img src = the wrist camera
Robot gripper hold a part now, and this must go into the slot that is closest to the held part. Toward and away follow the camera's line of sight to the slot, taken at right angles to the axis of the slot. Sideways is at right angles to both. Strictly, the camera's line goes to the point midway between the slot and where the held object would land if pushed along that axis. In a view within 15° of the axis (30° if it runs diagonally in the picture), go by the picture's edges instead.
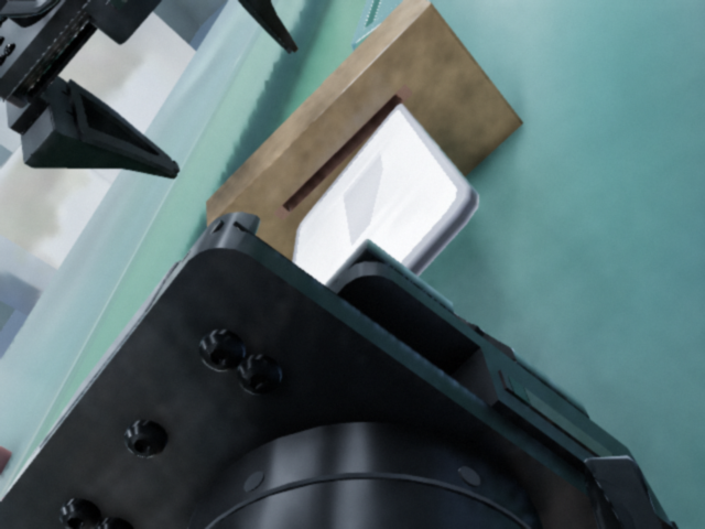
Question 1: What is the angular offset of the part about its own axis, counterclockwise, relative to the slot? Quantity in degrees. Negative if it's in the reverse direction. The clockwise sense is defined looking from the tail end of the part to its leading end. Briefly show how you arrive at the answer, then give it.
Across its leading end, its midline runs from [305, 222] to [397, 110]
Matched to the slot, that would run from [298, 216] to [404, 117]
So it's rolled about 7° counterclockwise
=> 7
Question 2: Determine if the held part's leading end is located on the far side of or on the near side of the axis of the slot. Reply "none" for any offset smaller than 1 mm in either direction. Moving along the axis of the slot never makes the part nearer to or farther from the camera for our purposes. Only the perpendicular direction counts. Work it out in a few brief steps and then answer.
Leading end at [350, 168], slot at [341, 154]
Gap along the axis ≈ 17.0 mm
Pushed straight in, it lands at [343, 157]
Its miss has a component of 3.4 px to the far side
Scale that way ≈ 1.71 px/mm
Offset = 3.4 / 1.71 = 2.0 mm
=> far side
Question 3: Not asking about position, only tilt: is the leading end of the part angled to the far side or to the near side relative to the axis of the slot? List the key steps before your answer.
If it were straight, the part would be seen about 24° from end-on
It's seen about 13° from end-on
Its tail end leans 24 - 13 = 11° to the near side, so its leading end points to the far side
=> far side
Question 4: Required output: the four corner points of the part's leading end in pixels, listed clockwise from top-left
[394, 107], [401, 113], [309, 224], [302, 219]
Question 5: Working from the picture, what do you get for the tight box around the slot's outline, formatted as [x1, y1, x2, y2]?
[281, 93, 403, 212]
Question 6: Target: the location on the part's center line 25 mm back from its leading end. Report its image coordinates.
[351, 180]
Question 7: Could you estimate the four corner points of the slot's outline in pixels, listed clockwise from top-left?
[281, 205], [396, 93], [403, 101], [289, 212]
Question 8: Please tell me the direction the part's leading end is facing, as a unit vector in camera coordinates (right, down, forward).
[-0.03, -0.37, 0.93]
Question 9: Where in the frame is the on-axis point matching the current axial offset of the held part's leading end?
[348, 165]
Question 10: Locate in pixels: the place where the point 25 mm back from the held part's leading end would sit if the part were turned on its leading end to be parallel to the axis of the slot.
[361, 185]
